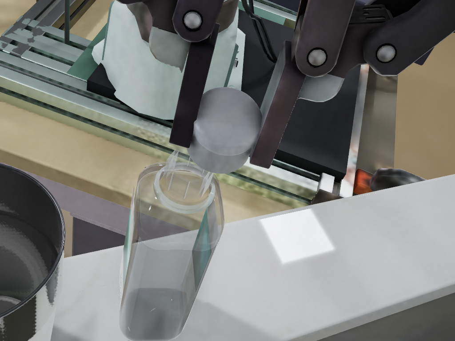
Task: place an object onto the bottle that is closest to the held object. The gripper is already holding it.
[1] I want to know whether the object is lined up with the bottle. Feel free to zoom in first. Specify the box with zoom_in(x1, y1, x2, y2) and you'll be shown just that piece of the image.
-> zoom_in(140, 70, 290, 220)
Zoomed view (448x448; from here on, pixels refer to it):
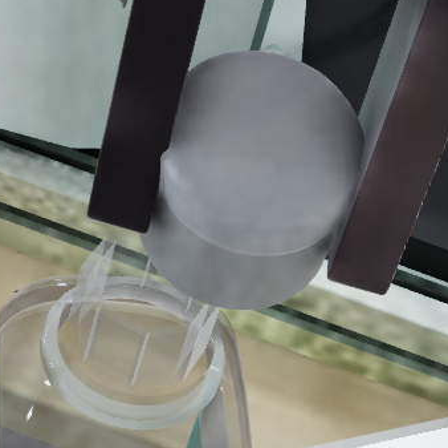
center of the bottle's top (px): [152, 281]
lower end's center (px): [233, 223]
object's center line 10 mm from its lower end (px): [249, 180]
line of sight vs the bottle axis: 43.2°
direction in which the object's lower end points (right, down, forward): [-0.19, 0.45, 0.87]
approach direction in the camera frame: [-0.23, 0.65, 0.72]
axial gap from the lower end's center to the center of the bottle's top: 14.1 mm
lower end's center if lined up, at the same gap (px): [174, 202]
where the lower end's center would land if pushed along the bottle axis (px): [208, 301]

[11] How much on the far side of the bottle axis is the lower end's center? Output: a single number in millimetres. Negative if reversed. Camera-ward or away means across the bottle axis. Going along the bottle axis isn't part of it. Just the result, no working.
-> -0.5

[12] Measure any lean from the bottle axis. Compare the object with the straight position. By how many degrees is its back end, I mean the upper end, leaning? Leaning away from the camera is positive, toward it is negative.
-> -14.6°

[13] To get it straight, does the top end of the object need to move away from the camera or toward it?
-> Away

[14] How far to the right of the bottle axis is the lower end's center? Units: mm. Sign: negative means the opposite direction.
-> 7.4

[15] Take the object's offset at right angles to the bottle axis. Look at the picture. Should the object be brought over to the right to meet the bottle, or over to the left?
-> left
